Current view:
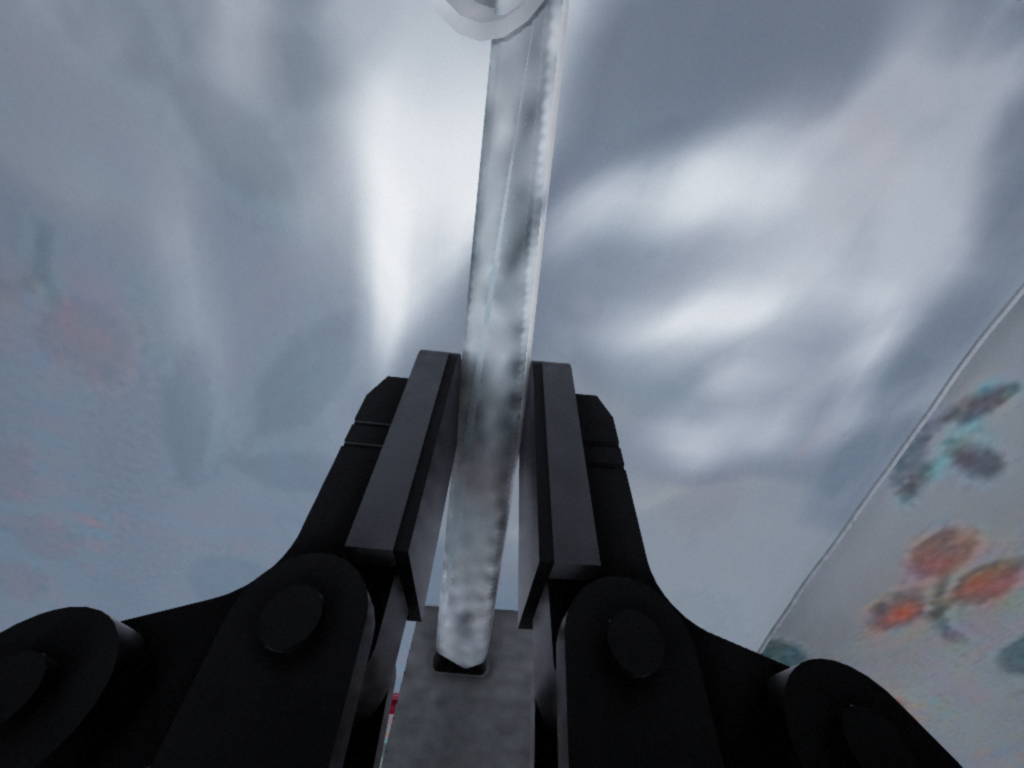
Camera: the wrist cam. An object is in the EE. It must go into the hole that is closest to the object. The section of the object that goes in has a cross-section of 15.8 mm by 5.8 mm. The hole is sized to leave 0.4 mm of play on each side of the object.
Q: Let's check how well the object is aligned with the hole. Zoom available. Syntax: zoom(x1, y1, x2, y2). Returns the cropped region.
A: zoom(370, 500, 570, 700)
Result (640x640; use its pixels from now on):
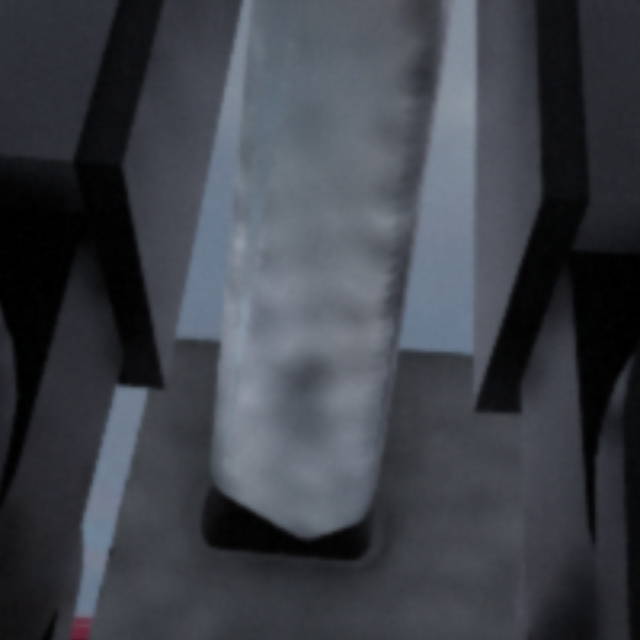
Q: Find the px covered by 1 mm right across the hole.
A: 10.3
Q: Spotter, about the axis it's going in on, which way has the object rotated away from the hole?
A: Clockwise
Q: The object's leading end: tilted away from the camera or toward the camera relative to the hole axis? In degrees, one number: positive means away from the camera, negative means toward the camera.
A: 4
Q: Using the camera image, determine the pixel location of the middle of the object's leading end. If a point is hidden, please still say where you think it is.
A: (293, 507)
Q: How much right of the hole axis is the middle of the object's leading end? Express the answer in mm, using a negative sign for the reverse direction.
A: 0
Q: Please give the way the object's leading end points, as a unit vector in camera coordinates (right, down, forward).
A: [-0.12, 0.88, 0.47]
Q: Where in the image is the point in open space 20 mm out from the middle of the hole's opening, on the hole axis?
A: (304, 382)
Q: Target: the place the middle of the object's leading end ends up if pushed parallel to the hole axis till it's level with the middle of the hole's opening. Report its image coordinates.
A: (292, 518)
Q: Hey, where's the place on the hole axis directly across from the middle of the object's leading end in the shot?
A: (289, 507)
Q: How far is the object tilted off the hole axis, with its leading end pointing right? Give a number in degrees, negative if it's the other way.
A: 0
